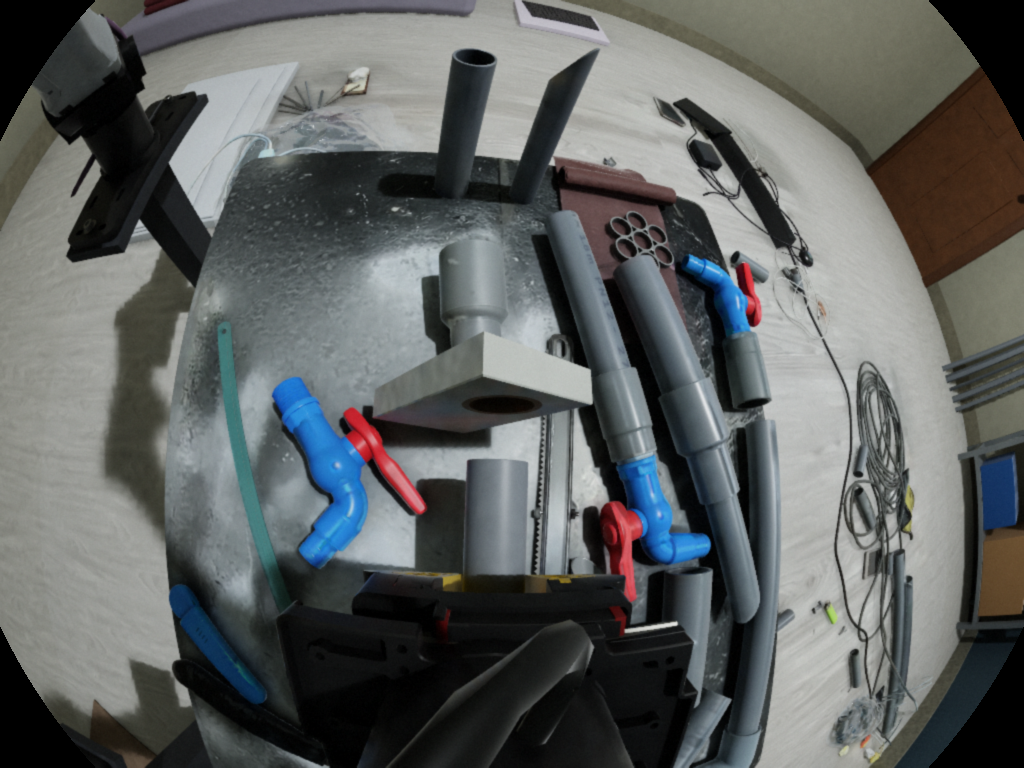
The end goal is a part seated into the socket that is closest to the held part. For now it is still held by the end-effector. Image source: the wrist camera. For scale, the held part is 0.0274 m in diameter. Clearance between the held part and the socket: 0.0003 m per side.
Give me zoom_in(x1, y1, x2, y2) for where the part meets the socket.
zoom_in(370, 350, 630, 610)
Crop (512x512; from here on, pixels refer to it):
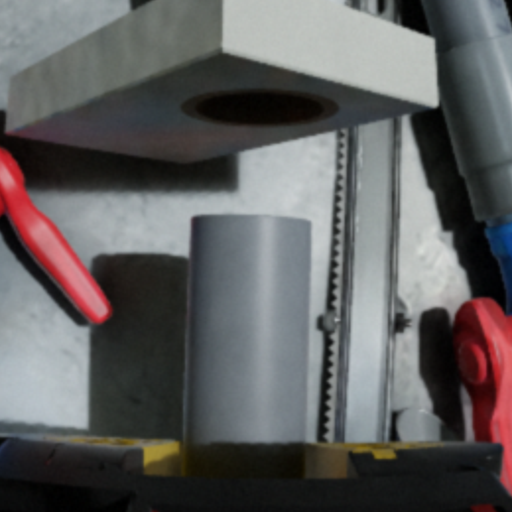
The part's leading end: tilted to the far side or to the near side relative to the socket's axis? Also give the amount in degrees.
Near side, 1.2 deg
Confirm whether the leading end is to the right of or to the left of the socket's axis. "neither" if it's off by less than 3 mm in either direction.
neither
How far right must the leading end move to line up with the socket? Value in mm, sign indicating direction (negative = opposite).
+2
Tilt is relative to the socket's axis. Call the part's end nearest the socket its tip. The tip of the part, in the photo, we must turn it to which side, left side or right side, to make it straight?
left
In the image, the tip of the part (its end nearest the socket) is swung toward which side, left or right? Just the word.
right
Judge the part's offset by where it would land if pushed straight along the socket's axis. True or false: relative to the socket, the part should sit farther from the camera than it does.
False
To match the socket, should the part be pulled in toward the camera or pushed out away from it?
Pulled in
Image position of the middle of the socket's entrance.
[259, 109]
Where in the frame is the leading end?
[251, 219]
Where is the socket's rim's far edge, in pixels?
[259, 124]
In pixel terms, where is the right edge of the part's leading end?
[311, 221]
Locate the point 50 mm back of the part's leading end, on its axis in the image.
[244, 437]
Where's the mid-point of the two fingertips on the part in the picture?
[242, 468]
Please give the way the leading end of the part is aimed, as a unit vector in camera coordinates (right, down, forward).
[0.03, -0.96, 0.28]
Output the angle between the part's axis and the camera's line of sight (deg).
85.5 deg
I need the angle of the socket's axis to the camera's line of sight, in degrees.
76.1 deg
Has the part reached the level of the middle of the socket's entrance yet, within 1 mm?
No
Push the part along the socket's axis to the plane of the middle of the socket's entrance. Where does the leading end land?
[252, 122]
